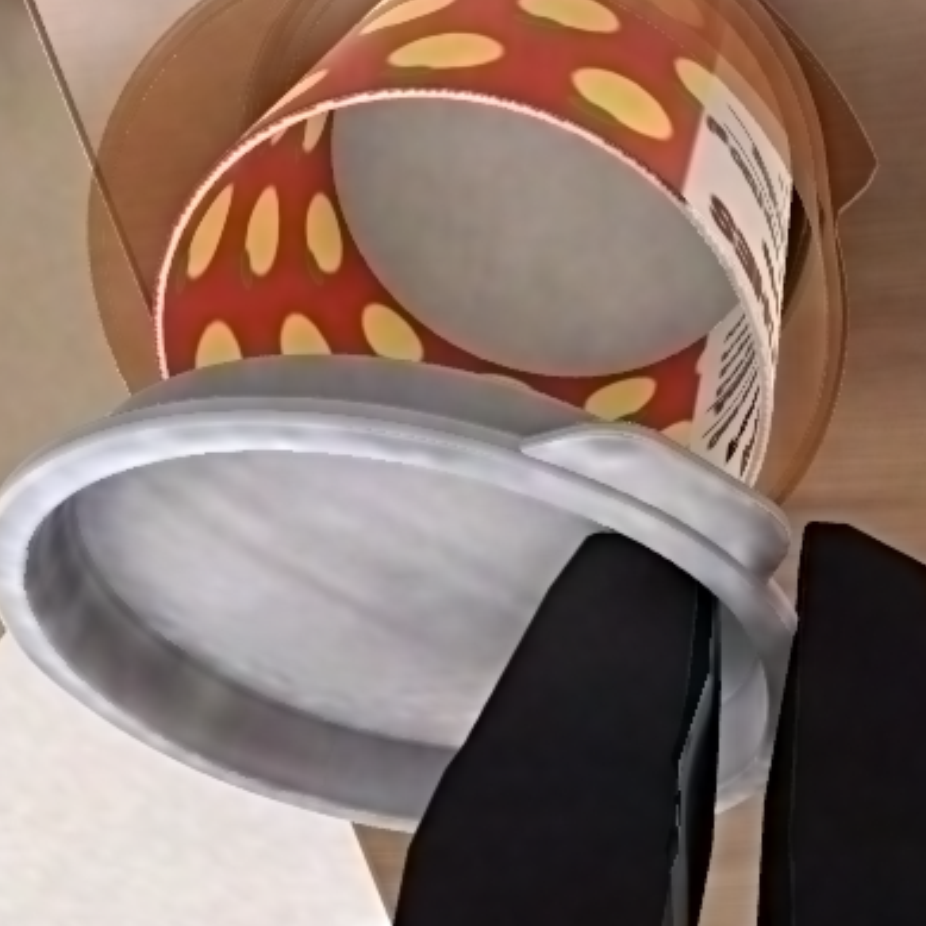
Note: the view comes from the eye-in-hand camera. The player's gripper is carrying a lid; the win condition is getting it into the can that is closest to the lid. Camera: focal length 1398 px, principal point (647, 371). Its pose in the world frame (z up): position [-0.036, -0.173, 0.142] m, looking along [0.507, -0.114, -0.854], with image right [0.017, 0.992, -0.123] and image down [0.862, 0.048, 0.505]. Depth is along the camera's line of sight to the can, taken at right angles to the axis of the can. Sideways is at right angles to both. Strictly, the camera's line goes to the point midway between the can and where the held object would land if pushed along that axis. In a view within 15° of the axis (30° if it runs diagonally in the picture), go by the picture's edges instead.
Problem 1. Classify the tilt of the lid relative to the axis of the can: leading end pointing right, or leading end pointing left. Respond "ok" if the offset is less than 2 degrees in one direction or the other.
Left
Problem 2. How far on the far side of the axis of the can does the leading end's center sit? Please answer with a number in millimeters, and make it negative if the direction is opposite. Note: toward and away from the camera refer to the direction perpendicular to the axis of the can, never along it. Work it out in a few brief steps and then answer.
Leading end at (426, 580), can at (457, 389)
Gap along the axis ≈ 24.3 mm
Pushed straight in, it lands at (489, 425)
Its miss has a component of 21.1 px away from the camera
Scale that way ≈ 8.31 px/mm
Offset = 21.1 / 8.31 = 2.5 mm
=> 2.5
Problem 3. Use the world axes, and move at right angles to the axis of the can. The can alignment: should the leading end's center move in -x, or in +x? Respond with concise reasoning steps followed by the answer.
Move right ≈ -4.4 mm, along [0.41, 0.91, 0.00]
Move away from the camera ≈ -2.5 mm, along [0.91, -0.41, 0.00]
x: -4.4 × 0.41 + -2.5 × 0.91 = -4.1 mm
=> -x
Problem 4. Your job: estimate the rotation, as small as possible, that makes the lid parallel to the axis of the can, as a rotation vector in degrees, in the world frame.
[0, -19, 0]
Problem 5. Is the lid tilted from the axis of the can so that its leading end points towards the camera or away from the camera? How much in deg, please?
Towards, 17 degrees
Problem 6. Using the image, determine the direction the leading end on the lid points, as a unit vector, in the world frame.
[-0.33, 0.00, -0.95]
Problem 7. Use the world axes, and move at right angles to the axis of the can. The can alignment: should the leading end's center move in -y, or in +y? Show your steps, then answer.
Move right ≈ -4.4 mm, along [0.41, 0.91, 0.00]
Move away from the camera ≈ -2.5 mm, along [0.91, -0.41, 0.00]
y: -4.4 × 0.91 + -2.5 × -0.41 = -3.0 mm
=> -y
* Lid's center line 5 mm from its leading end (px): (413, 632)
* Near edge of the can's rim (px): (567, 127)
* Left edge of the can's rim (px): (168, 265)
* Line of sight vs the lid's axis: 60 degrees
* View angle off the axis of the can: 35 degrees
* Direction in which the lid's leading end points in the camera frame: [0.11, -0.76, 0.64]
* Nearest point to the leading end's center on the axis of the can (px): (387, 539)
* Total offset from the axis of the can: 5.0 mm
